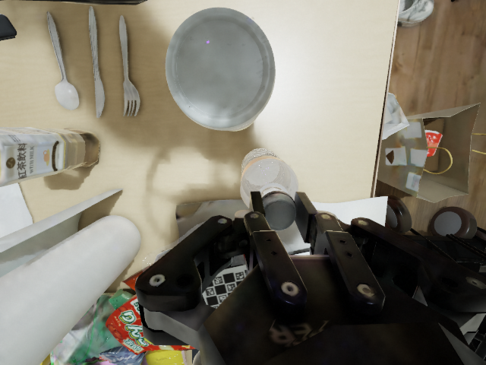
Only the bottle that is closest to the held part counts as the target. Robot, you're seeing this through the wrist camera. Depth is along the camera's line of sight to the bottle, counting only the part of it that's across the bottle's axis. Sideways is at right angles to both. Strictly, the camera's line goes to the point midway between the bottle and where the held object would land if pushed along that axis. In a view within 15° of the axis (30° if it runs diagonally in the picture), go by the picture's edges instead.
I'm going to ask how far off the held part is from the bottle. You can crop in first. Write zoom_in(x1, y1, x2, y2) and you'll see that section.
zoom_in(220, 150, 320, 250)
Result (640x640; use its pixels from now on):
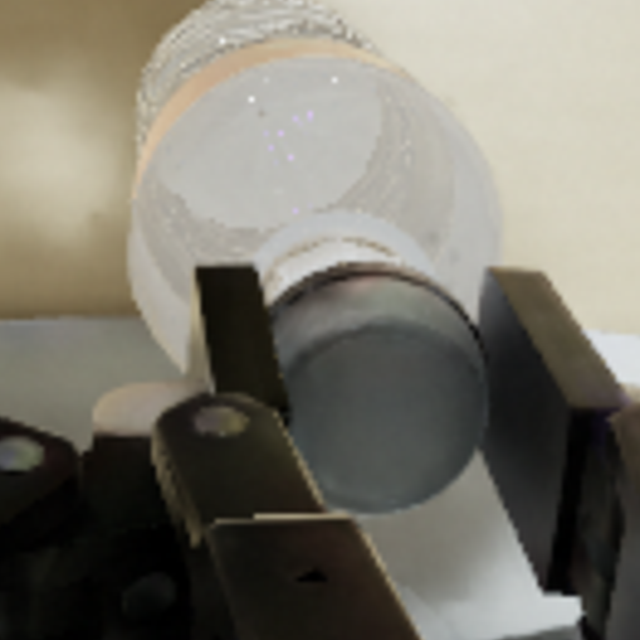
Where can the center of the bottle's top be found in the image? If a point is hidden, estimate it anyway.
[346, 333]
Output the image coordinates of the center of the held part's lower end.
[361, 376]
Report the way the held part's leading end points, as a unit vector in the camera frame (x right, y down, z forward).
[-0.02, -0.32, 0.95]
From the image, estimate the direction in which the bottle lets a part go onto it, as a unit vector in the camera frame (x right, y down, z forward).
[0.01, -0.23, 0.97]
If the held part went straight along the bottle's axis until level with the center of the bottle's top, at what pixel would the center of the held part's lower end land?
[331, 303]
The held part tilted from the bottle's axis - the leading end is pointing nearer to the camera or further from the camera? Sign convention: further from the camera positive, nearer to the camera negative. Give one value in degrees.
-6
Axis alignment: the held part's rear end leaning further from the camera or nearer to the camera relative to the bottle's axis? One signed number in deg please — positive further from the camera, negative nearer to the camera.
6
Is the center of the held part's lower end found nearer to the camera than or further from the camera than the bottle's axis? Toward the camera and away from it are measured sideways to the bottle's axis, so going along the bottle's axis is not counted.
nearer
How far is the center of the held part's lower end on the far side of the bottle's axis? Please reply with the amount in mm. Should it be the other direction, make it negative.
-5.0
